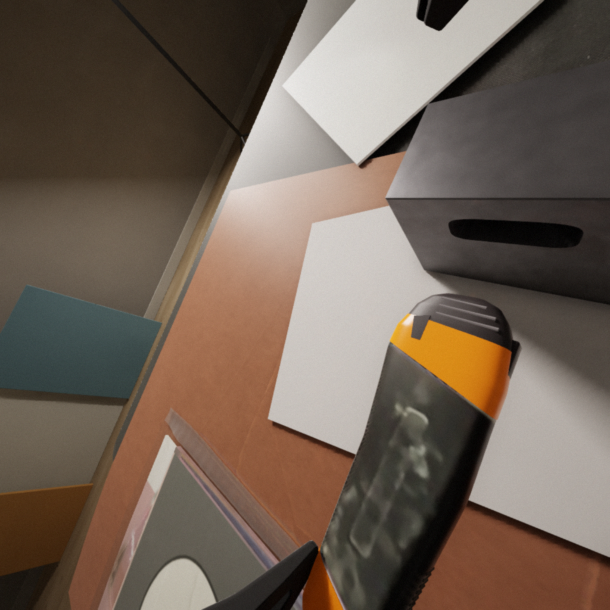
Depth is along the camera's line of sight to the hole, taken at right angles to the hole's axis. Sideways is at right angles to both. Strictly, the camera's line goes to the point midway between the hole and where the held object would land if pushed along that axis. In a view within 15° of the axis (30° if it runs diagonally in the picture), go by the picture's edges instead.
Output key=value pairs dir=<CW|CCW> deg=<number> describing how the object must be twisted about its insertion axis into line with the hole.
dir=CW deg=8
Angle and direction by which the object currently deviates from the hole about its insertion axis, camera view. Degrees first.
8° counterclockwise
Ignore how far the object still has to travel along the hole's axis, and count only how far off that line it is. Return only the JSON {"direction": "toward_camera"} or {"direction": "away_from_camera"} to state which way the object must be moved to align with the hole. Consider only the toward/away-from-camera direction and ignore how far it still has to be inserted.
{"direction": "away_from_camera"}
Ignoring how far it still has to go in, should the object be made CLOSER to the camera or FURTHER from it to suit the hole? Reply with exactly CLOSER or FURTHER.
FURTHER
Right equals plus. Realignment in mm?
3.7 mm
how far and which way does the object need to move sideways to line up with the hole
3.7 mm right
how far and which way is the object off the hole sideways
3.7 mm left
